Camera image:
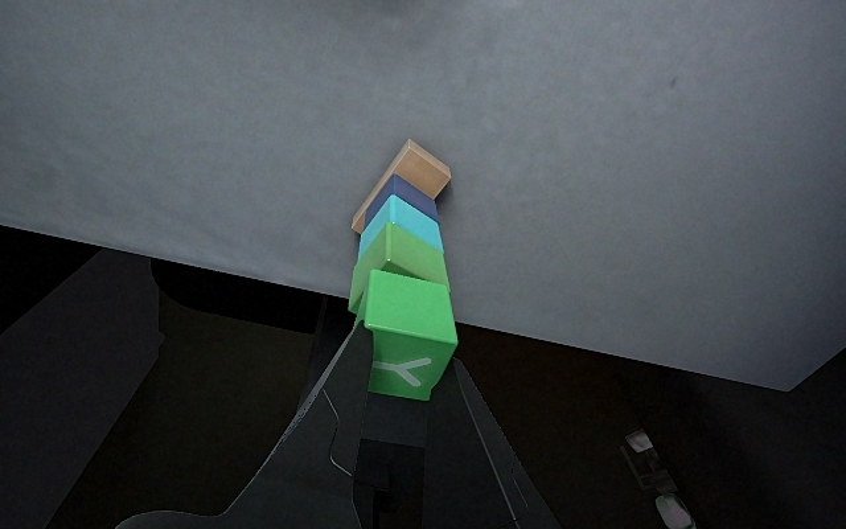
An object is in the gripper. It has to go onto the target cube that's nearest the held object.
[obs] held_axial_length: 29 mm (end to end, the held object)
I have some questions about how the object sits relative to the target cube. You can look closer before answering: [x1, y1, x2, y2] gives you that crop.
[280, 190, 500, 410]
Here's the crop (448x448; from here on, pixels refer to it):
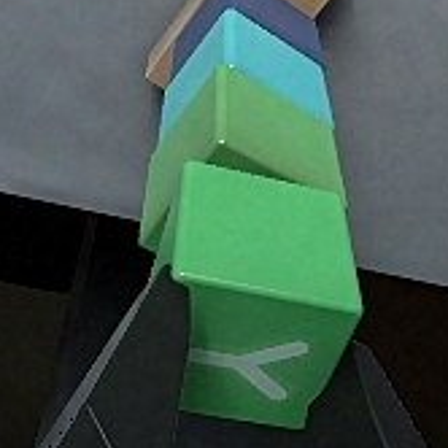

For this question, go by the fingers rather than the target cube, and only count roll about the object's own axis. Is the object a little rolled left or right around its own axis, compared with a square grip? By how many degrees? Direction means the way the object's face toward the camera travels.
15 deg left

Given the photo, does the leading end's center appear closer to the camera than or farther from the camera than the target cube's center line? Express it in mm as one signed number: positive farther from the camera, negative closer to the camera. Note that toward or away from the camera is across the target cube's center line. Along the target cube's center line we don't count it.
0

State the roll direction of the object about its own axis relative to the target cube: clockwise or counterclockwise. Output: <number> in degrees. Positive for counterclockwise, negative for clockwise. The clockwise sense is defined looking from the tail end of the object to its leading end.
18

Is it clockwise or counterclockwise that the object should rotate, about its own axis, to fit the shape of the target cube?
clockwise

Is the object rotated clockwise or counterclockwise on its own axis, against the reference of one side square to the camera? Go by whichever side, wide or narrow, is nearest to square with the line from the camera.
clockwise
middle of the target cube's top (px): [243, 228]
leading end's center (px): [243, 237]
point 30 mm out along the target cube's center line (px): [246, 353]
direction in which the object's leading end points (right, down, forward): [-0.06, -0.55, 0.83]
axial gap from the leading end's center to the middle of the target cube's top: 2 mm
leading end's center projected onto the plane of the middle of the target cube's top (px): [243, 230]
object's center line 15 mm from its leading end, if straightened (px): [245, 295]
